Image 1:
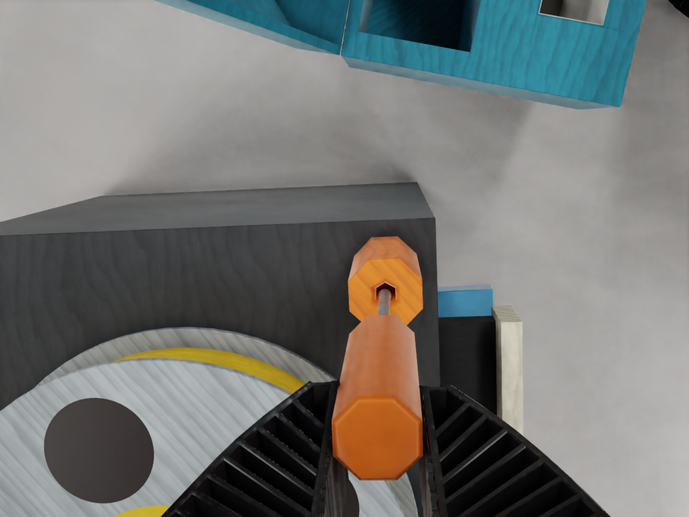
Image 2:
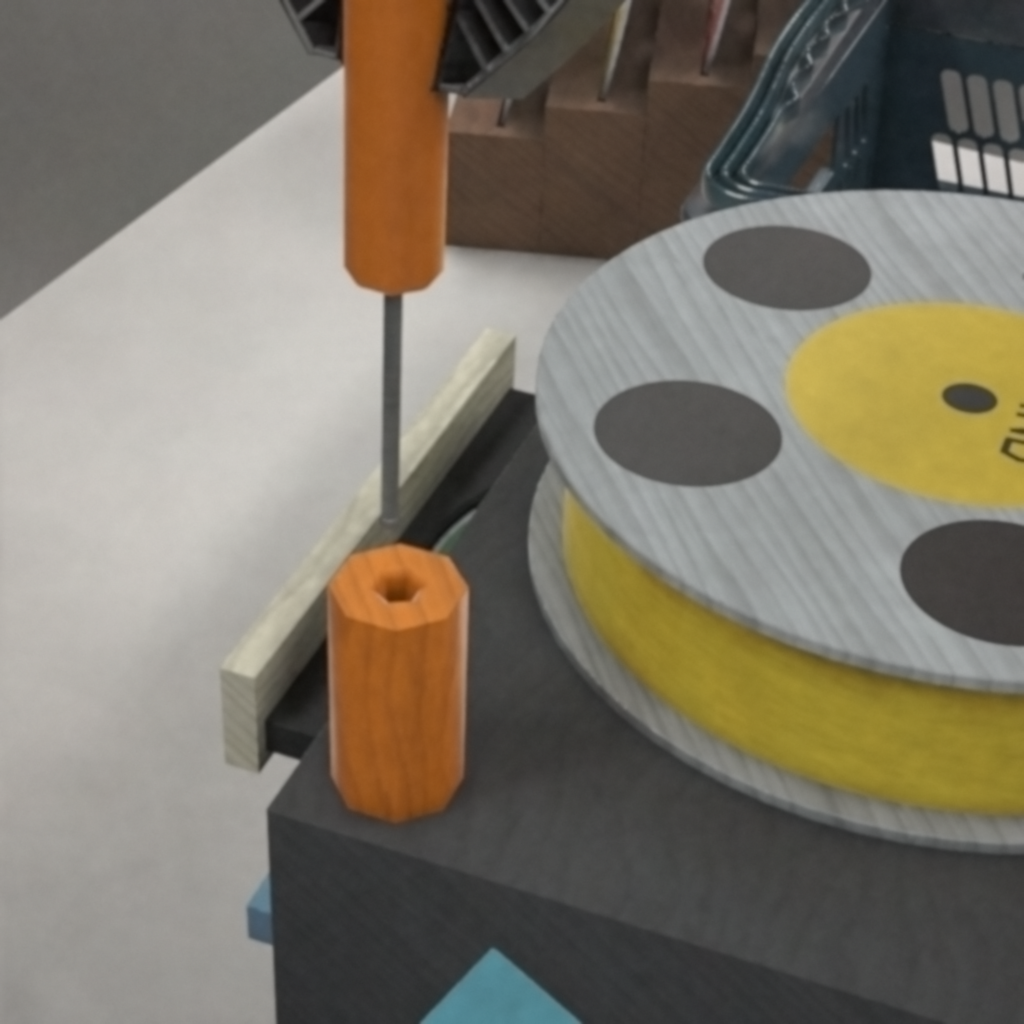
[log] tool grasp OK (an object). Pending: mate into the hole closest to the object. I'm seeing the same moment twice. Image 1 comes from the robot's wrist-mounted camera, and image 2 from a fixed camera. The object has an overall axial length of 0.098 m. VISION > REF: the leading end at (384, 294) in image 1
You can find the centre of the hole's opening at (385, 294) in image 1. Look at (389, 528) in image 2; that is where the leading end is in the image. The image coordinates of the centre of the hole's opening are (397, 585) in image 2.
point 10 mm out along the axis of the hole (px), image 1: (385, 302)
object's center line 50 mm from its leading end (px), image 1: (381, 347)
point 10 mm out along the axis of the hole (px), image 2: (398, 538)
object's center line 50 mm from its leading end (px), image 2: (393, 262)
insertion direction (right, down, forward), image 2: [-0.03, 0.80, 0.59]
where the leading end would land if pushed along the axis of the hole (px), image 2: (389, 597)
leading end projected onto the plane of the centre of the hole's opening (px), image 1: (384, 283)
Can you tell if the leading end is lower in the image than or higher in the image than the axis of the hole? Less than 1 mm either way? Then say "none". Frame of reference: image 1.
higher
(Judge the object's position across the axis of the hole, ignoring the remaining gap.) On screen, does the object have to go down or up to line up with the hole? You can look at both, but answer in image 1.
Down
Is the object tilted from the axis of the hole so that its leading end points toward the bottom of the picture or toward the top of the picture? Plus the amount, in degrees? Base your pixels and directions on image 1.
up, 0.6°
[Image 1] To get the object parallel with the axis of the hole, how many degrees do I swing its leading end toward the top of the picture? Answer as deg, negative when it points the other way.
-0.6
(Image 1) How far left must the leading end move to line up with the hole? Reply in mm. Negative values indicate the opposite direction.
-0.2
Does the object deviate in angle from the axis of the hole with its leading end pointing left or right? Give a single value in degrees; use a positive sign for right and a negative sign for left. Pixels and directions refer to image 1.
0.5
